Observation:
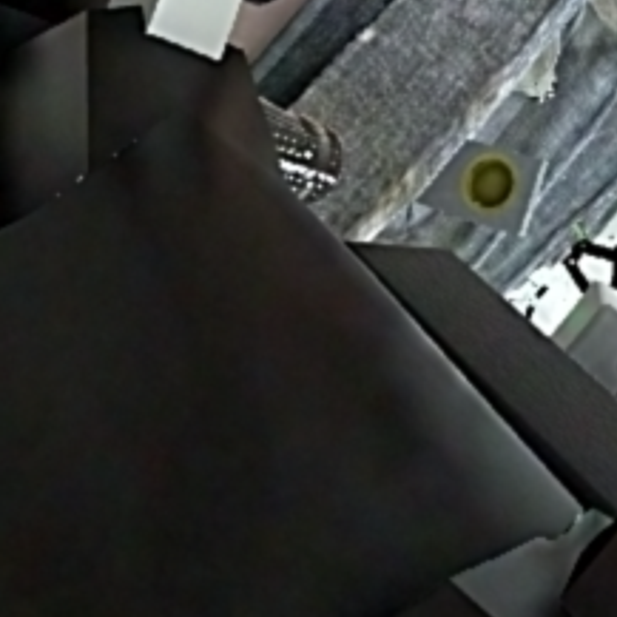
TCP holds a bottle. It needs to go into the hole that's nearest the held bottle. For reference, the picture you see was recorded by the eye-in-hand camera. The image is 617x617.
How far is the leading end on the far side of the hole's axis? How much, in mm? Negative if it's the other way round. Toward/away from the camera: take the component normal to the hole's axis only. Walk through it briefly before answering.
Leading end at (318, 167), hole at (489, 183)
Gap along the axis ≈ 199.8 mm
Pushed straight in, it lands at (486, 195)
Its miss has a component of 0.1 px farther from the camera
Scale that way ≈ 1.62 px/mm
Offset = 0.1 / 1.62 = 0.1 mm
Answer: 0.1
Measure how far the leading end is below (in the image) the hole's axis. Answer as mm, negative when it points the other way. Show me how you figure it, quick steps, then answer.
Leading end at (318, 167), hole at (489, 183)
Gap along the axis ≈ 199.8 mm
Pushed straight in, it lands at (486, 195)
Its miss has a component of 12.7 px down in the image
Scale that way ≈ 1.75 px/mm
Offset = 12.7 / 1.75 = 7.3 mm
Answer: 7.3
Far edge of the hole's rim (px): (467, 179)
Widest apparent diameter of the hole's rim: 51 px
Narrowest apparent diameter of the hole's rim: 46 px
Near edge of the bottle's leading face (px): (344, 172)
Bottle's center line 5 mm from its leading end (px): (306, 163)
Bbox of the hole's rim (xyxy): [466, 158, 513, 208]
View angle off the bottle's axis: 52°
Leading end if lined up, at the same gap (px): (324, 144)
